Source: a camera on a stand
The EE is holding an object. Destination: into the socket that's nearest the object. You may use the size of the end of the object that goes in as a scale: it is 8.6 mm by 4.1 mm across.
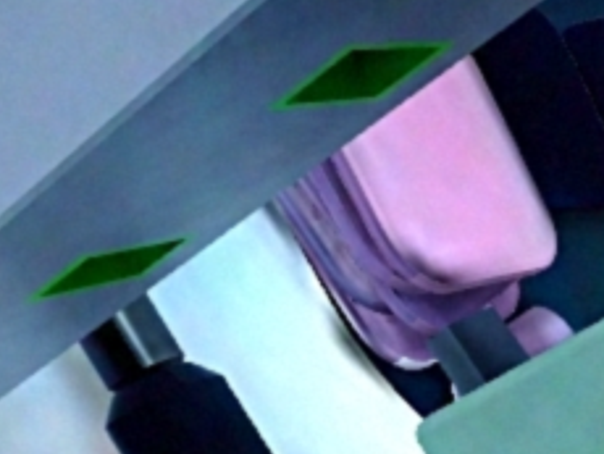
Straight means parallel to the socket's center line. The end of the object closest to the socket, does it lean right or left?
It leans left.

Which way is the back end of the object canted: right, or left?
It's canted right.

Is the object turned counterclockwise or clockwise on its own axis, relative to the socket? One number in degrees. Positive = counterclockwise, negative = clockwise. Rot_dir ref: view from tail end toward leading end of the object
+5

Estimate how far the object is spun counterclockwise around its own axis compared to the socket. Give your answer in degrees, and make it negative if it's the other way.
+5

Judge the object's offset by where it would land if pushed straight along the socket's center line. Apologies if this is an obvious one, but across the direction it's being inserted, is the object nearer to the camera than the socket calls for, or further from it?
further

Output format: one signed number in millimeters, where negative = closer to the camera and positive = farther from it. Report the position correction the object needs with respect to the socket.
-2.9
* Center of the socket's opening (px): (364, 75)
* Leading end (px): (459, 323)
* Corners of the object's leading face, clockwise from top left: (425, 343), (446, 325), (493, 305), (471, 322)
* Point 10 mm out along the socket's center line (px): (418, 171)
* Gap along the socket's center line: 24.5 mm
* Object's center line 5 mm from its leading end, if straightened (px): (483, 366)
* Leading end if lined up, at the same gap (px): (491, 304)
